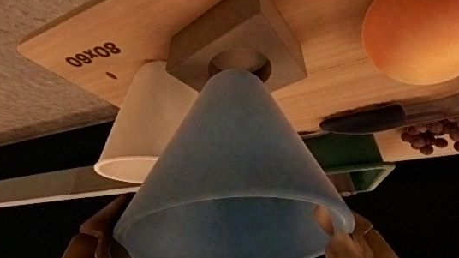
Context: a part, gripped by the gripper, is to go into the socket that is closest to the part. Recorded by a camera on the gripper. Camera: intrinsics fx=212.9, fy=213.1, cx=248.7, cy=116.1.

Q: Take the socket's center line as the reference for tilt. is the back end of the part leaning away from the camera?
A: no
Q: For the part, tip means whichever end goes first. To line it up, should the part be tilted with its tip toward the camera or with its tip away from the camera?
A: Tilt it 18° with its tip toward the camera.
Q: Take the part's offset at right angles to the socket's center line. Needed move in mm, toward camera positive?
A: -12 mm
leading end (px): [235, 94]
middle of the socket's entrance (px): [240, 71]
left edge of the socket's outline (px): [208, 72]
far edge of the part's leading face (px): [235, 116]
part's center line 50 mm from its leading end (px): [236, 153]
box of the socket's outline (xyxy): [207, 47, 271, 90]
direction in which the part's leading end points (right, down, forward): [-0.06, -0.69, 0.73]
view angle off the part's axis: 37°
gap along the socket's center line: 30 mm
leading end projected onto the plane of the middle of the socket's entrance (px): [234, 61]
